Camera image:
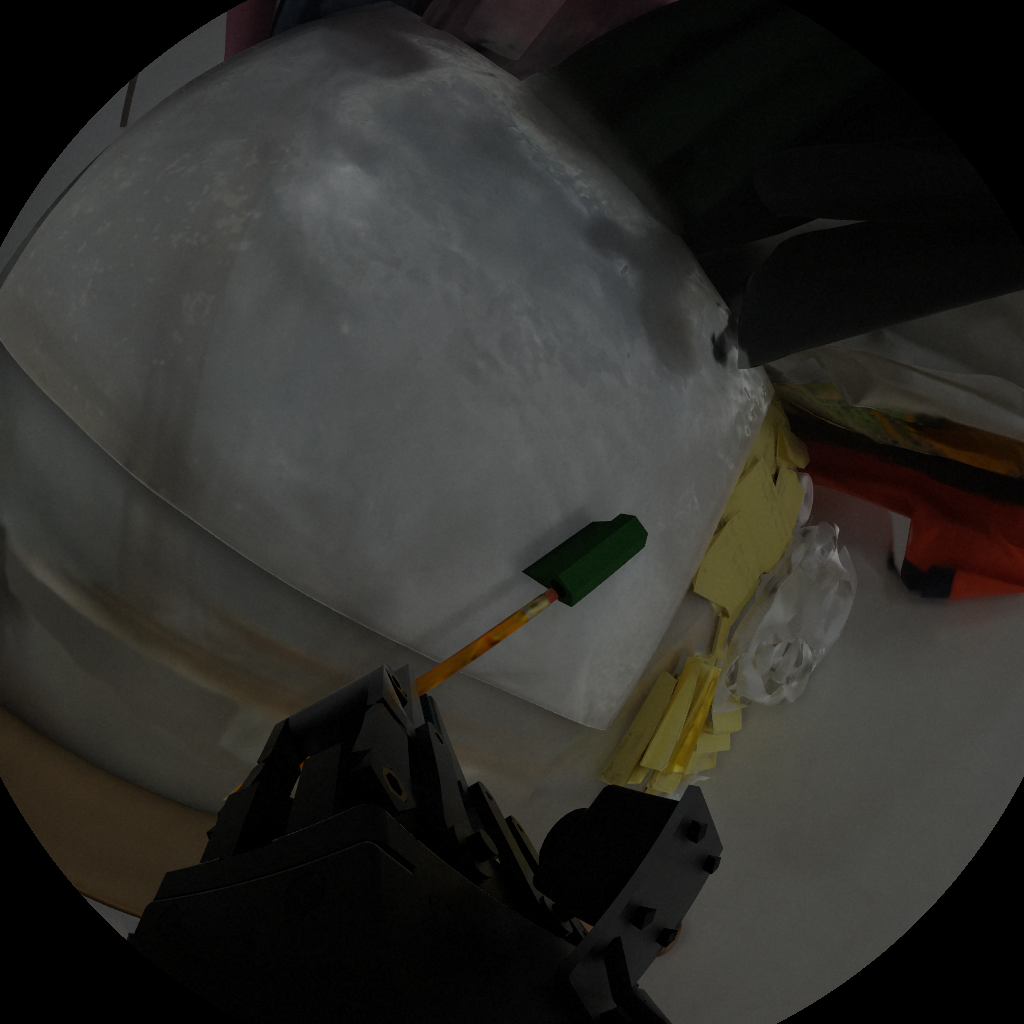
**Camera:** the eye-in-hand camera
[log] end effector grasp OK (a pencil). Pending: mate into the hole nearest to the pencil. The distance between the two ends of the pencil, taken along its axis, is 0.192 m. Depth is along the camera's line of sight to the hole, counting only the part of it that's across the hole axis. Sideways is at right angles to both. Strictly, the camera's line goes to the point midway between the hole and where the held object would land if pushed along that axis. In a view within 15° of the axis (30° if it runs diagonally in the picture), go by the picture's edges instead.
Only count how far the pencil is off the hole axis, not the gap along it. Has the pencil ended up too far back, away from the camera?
Yes
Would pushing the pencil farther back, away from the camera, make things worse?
Yes
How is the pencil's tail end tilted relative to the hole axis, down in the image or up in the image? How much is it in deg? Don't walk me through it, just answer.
0 degrees
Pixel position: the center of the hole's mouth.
[558, 588]
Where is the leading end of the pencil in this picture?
[554, 592]
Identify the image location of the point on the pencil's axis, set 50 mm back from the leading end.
[468, 653]
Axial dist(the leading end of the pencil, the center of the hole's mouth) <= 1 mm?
Yes
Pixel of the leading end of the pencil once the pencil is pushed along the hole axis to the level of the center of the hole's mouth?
[555, 592]
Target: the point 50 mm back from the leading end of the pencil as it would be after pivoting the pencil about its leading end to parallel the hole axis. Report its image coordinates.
[469, 654]
